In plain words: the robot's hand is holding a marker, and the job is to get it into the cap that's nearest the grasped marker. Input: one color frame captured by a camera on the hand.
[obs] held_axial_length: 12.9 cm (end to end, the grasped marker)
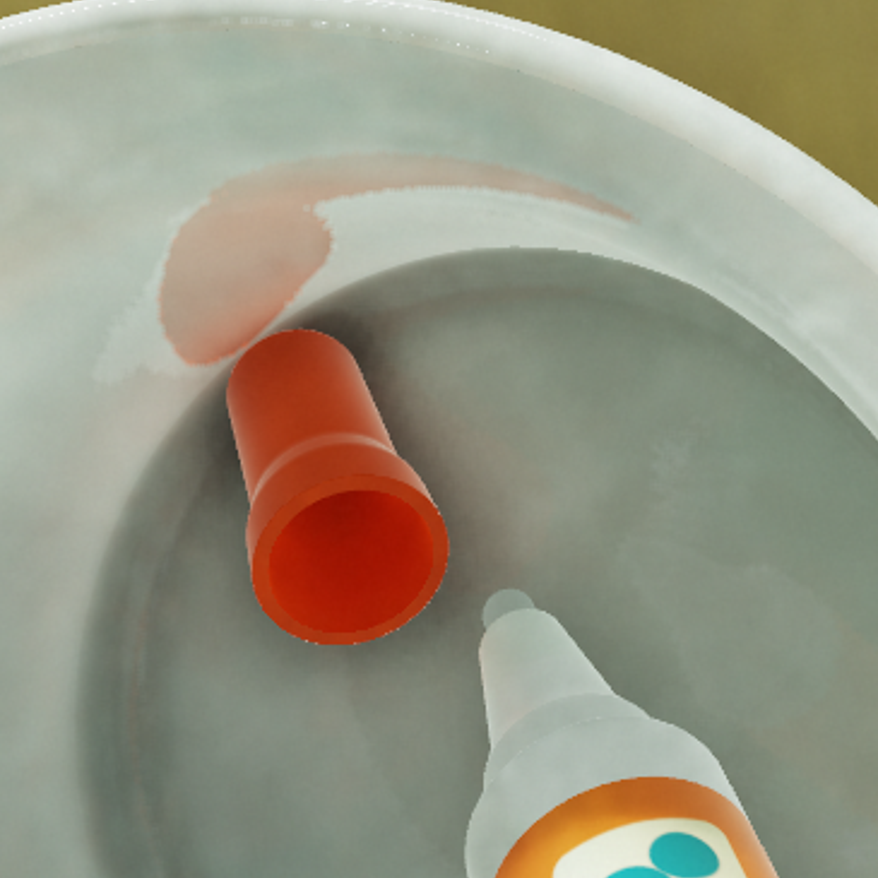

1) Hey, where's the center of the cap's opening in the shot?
[351, 562]
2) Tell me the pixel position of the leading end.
[504, 605]
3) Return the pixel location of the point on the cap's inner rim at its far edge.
[377, 624]
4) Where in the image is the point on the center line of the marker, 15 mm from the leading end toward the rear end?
[558, 732]
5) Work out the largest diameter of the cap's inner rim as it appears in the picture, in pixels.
169
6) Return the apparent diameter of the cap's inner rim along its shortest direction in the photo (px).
136
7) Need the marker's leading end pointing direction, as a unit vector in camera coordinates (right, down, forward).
[-0.23, -0.37, 0.90]
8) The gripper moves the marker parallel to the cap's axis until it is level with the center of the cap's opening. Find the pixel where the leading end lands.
[465, 517]
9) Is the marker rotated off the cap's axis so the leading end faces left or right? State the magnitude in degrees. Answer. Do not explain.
1° right
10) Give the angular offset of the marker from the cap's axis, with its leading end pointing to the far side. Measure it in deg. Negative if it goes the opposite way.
3
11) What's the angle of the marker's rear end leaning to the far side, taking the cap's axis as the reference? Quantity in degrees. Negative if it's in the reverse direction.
-3
